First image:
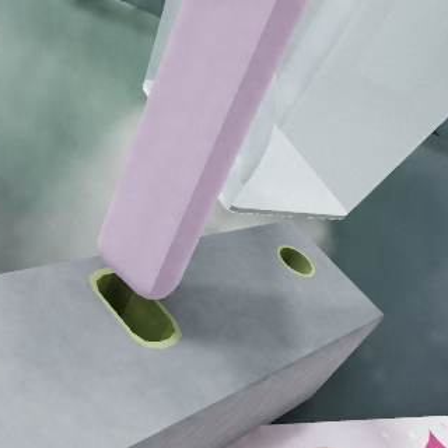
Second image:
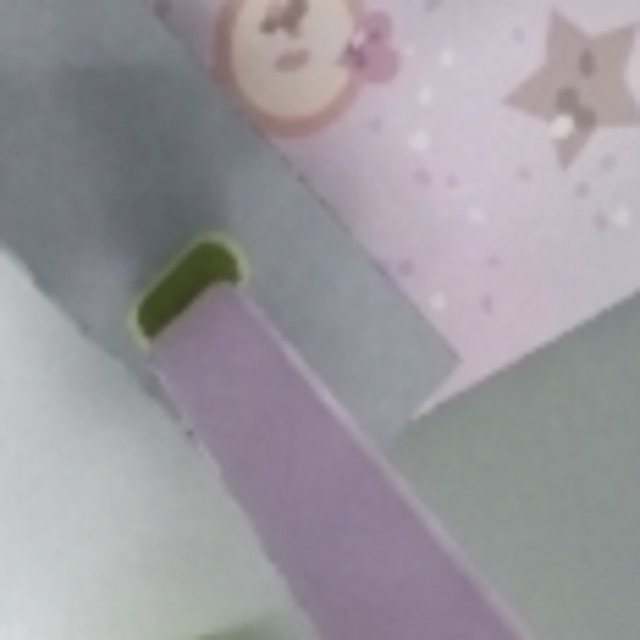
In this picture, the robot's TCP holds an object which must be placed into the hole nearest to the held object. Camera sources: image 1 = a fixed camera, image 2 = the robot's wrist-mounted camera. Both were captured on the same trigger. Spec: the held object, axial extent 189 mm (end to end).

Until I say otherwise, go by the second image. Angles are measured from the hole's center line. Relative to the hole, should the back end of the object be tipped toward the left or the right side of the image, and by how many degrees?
Toward the right side, 6.8 degrees

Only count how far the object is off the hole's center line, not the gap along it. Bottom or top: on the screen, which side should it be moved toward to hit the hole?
top

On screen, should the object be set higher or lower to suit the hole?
higher

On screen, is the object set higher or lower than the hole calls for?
lower

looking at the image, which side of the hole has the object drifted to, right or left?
left

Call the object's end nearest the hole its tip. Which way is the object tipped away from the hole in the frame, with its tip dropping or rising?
rising

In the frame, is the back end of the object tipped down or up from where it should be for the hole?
down

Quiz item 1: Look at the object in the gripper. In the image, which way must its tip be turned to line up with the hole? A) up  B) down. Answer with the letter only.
B
